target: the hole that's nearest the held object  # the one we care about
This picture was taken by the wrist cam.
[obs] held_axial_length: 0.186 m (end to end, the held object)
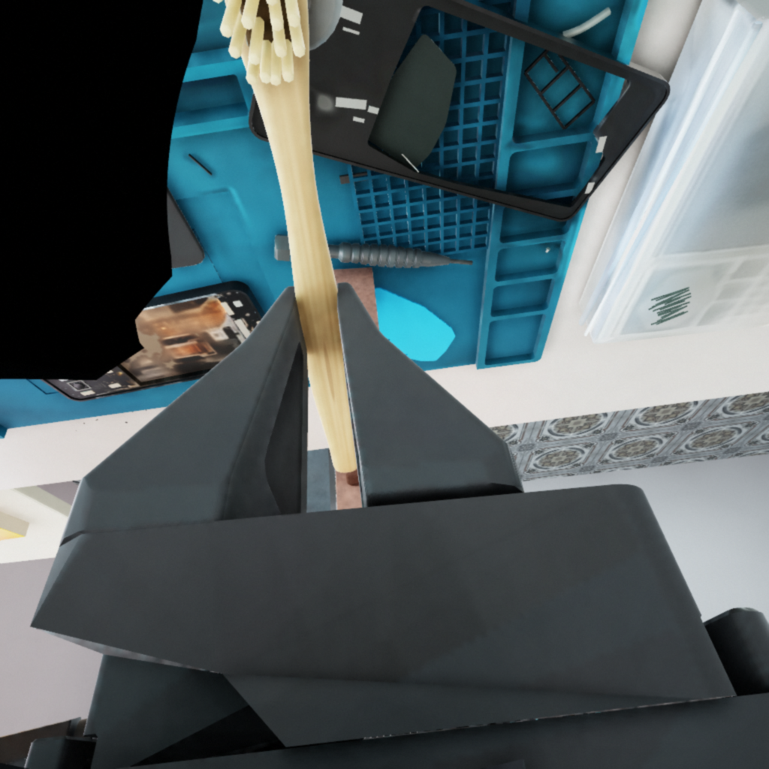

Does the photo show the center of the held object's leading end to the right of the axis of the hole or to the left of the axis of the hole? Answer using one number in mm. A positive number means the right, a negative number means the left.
-6.0

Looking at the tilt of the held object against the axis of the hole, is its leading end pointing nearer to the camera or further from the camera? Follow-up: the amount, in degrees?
0 degrees

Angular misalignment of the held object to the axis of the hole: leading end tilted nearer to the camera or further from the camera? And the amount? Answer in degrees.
0 degrees

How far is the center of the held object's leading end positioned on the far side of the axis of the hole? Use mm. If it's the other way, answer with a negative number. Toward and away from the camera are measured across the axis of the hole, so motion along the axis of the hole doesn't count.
1.1

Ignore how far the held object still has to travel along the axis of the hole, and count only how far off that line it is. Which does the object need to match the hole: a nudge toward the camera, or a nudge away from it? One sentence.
It needs a nudge toward the camera.

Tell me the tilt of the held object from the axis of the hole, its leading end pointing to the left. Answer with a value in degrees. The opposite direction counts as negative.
-1

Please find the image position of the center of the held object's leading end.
(346, 470)

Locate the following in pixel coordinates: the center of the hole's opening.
(361, 476)

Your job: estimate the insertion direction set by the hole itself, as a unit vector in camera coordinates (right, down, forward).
[-0.01, 0.55, 0.84]

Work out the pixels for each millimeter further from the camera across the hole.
2.2

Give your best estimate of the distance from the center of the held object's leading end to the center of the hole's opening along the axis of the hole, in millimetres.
6.7 mm

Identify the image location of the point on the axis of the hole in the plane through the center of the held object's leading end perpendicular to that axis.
(361, 470)

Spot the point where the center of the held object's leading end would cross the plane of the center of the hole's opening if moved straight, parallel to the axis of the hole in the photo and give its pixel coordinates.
(347, 476)

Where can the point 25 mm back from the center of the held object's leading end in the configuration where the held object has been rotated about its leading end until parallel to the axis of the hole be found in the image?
(343, 443)
